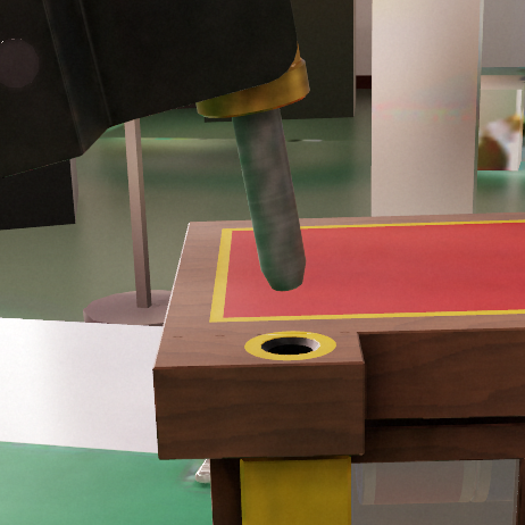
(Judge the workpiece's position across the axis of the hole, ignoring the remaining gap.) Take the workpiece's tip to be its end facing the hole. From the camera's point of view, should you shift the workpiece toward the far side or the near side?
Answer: The far side
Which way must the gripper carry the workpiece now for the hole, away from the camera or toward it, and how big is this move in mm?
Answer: Away from the camera, 10 mm.
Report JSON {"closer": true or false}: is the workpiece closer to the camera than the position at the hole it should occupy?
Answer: {"closer": true}
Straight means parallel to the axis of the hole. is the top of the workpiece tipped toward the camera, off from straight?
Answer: yes
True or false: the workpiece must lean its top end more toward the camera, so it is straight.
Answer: False
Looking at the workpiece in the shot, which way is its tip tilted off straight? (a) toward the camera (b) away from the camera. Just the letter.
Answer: b
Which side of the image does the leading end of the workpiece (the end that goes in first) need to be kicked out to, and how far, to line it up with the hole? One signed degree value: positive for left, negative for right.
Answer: 9°
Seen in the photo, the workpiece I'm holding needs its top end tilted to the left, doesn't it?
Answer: No
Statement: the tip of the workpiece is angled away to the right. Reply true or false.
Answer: true
